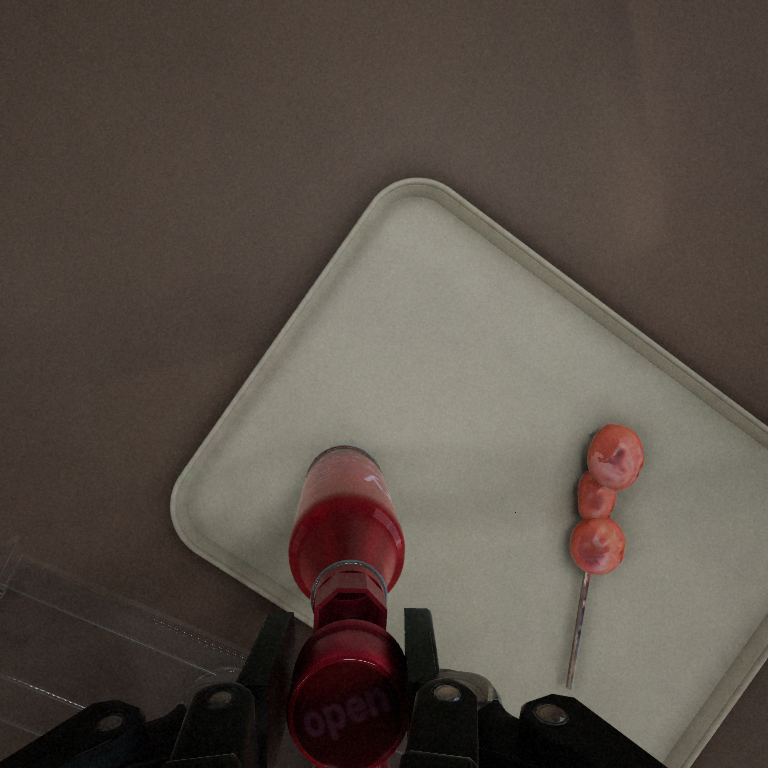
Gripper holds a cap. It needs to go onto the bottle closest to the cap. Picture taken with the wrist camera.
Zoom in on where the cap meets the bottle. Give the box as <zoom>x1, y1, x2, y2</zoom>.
<zoom>200, 500, 460, 760</zoom>
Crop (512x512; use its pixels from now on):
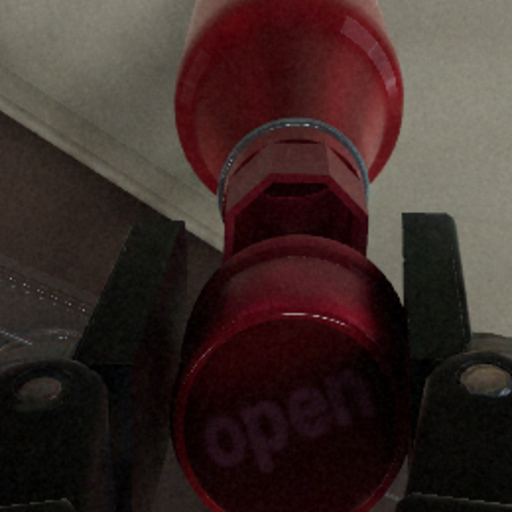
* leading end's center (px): [298, 348]
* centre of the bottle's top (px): [295, 244]
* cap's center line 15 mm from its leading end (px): [291, 413]
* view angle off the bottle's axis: 26 deg
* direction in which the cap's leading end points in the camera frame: [-0.01, 0.01, 1.00]
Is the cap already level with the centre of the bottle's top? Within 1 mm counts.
no
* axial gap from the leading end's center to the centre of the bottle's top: 30.4 mm
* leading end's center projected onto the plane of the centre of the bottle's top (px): [293, 237]
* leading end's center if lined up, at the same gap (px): [300, 355]
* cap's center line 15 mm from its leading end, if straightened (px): [301, 421]
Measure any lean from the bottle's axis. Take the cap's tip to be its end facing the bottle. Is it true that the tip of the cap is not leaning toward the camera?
Yes
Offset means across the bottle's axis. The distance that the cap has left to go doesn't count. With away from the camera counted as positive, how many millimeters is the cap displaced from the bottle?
-1.0 mm
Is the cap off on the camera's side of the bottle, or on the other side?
the camera's side
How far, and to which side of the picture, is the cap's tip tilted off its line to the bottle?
4° to the right
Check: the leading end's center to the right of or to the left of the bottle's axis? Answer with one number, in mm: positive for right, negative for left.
-0.3
